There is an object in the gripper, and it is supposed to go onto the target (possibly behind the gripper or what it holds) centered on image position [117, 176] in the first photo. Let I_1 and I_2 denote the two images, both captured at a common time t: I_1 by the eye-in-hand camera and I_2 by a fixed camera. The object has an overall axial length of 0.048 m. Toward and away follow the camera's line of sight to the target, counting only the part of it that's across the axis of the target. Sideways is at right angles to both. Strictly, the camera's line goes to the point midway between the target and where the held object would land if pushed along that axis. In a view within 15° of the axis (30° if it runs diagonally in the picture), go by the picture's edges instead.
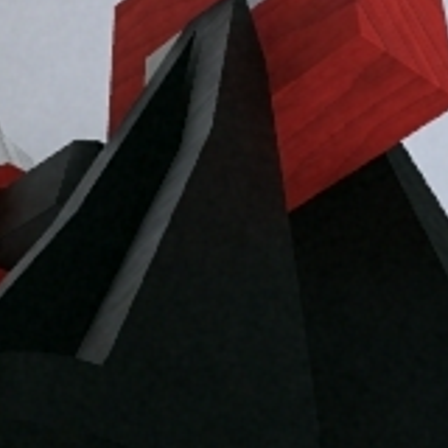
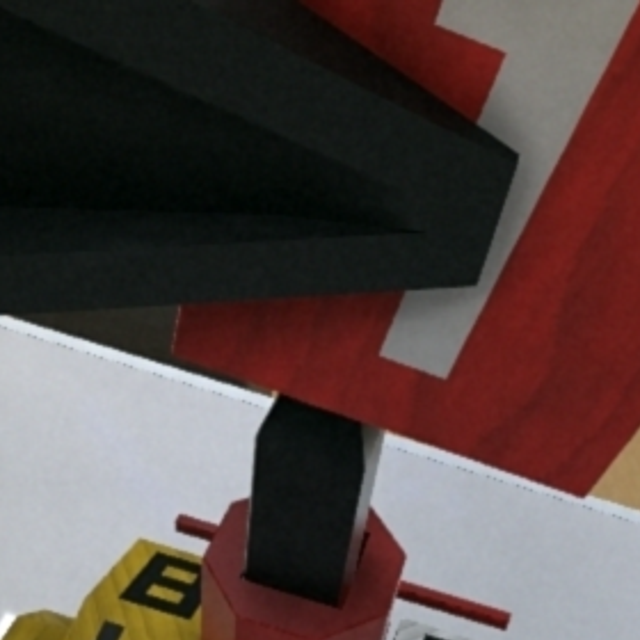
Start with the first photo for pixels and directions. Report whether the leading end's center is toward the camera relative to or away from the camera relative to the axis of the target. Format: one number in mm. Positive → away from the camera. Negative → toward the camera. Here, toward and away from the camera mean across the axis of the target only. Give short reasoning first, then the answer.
The first photo: leading end at (158, 130), target at (117, 176)
The second photo: leading end at (398, 362), target at (331, 384)
Let g be the gap along the axis, d the offset away from the first photo's camera, and s the offset downward in the first photo
s ≈ -2.7 mm
In the first photo it looks 8.7 mm out along the axis: 0.65 g + 0.76 d + 0.01 s = 8.7
In the second photo it looks 3.1 mm out along the axis: 0.77 g - 0.47 d - 0.44 s = 3.1
Solving: g = 6.2 mm, d = 6.1 mm
So: 6.1
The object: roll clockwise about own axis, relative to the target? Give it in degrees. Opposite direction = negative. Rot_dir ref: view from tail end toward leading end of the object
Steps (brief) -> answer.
Across its leading end, its midline runs from (107, 103) to (205, 154)
Matched to the target, that would run from (109, 95) to (205, 163)
So it's rolled about 10° counterclockwise
So: -10
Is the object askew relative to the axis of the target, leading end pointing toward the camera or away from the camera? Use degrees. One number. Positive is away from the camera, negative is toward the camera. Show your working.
If it were straight, the object would be seen about 43° from end-on
It's seen about 53° from end-on
Its tail end leans 53 - 43 = 10° away from the camera, so its leading end points toward the camera
So: -10
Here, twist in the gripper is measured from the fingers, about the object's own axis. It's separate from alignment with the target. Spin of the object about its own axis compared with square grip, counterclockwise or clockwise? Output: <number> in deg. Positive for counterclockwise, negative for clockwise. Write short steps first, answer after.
Across its leading end, its midline runs from (107, 103) to (205, 154)
Square in the fingers, that would run from (107, 102) to (205, 156)
So it's rolled about 2° counterclockwise
So: 2
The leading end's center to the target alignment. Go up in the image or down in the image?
down
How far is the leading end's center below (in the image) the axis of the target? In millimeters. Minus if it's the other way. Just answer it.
-2.7
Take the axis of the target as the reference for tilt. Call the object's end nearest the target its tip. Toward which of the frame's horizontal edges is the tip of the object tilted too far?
Toward the bottom edge
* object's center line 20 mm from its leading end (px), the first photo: (249, 63)
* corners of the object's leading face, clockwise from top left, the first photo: (113, 6), (204, 59), (207, 264), (101, 217)
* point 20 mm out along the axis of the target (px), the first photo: (198, 126)
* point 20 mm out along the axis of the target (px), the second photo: (357, 211)
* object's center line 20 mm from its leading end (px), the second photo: (475, 193)
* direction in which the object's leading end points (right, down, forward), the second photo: [-0.29, 0.59, 0.76]
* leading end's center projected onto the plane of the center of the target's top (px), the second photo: (388, 410)
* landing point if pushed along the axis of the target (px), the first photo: (134, 145)
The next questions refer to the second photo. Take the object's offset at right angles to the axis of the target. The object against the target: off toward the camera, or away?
toward the camera
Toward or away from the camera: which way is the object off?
Toward the camera
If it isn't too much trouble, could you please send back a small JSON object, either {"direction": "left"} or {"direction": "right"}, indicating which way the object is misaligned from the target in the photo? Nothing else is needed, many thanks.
{"direction": "right"}
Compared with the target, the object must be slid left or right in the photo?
Left
